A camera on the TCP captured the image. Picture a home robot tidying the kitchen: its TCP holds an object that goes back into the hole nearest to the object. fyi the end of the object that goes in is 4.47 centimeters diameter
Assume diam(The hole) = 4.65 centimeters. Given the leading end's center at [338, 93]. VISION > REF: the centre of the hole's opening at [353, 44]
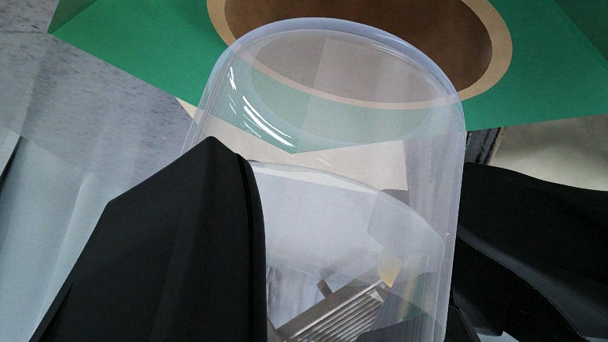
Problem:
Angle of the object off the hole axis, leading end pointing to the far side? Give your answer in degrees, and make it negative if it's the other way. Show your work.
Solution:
If it were straight, the object would be seen about 66° from end-on
It's seen about 55° from end-on
Its tail end leans 66 - 55 = 11° to the near side, so its leading end points to the far side
Final answer: 11

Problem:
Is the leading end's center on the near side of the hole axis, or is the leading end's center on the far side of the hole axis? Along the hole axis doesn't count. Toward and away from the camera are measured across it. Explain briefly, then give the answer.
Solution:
Leading end at [338, 93], hole at [353, 44]
Gap along the axis ≈ 8.0 mm
Pushed straight in, it lands at [348, 53]
Its miss has a component of 10.0 px to the far side
Scale that way ≈ 2.75 px/mm
Offset = 10.0 / 2.75 = 3.6 mm
Final answer: Far side

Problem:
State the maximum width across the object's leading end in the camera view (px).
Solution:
229

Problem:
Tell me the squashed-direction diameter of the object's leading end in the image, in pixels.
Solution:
137

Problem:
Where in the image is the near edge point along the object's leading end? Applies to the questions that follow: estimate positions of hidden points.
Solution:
[356, 14]

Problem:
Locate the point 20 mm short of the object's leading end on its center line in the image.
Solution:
[315, 192]

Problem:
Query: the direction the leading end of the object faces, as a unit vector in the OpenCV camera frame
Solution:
[0.22, -0.86, 0.46]

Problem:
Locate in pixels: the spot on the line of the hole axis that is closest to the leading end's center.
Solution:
[344, 85]

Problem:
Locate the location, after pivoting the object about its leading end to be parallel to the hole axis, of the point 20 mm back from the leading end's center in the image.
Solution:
[314, 200]
